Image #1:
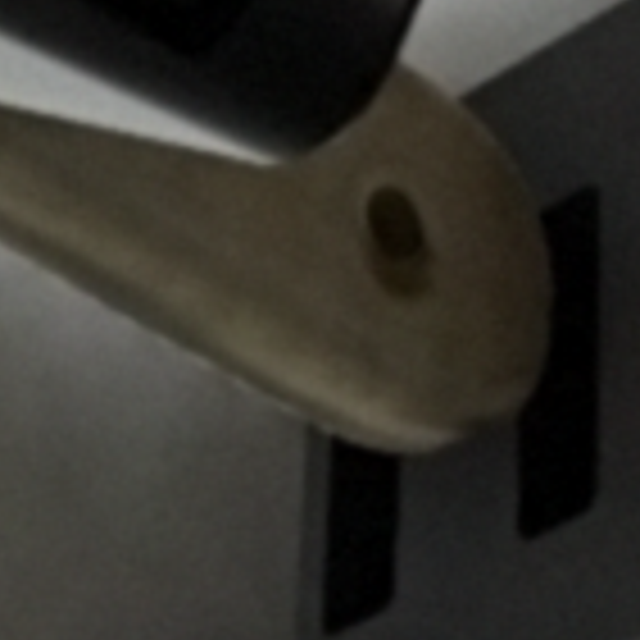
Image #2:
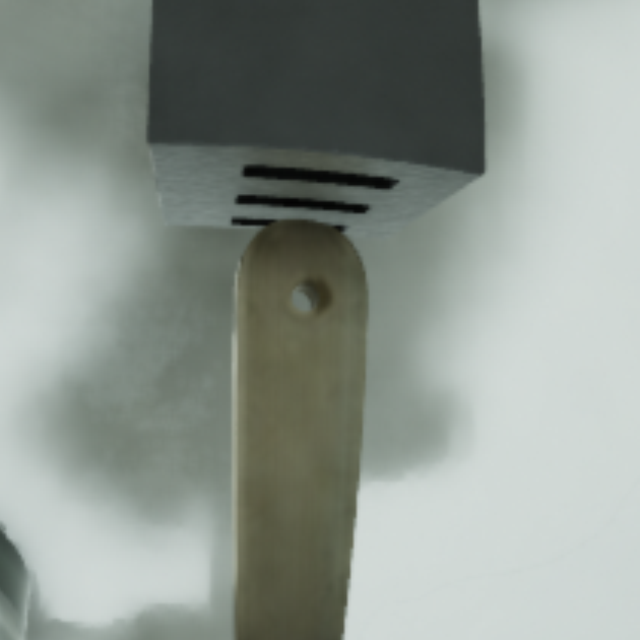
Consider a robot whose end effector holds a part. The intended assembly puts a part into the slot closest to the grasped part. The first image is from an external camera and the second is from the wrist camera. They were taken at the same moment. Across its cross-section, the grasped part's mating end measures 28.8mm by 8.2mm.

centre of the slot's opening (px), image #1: x=558, y=358
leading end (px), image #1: x=519, y=334
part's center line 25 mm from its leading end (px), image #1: x=294, y=205
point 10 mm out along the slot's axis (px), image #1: x=466, y=312
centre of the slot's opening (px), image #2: x=302, y=203
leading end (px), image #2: x=302, y=222
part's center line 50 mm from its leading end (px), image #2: x=297, y=442
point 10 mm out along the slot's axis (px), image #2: x=301, y=245
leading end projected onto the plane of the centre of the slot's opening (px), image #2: x=302, y=203
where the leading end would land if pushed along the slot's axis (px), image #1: x=562, y=355

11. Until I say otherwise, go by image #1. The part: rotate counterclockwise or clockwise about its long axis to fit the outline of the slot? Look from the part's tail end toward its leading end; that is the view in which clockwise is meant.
counterclockwise

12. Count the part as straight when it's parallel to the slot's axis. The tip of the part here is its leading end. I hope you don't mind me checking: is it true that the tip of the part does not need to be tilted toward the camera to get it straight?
No

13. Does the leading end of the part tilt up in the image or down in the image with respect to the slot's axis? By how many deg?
down, 2°

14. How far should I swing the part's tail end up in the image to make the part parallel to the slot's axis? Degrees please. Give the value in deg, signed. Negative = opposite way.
-2

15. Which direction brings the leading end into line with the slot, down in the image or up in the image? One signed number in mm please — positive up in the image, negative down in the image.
0

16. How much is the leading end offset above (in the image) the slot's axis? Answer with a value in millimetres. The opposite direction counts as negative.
0

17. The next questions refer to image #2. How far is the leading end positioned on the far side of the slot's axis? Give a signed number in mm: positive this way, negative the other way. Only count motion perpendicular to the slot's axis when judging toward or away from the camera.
0
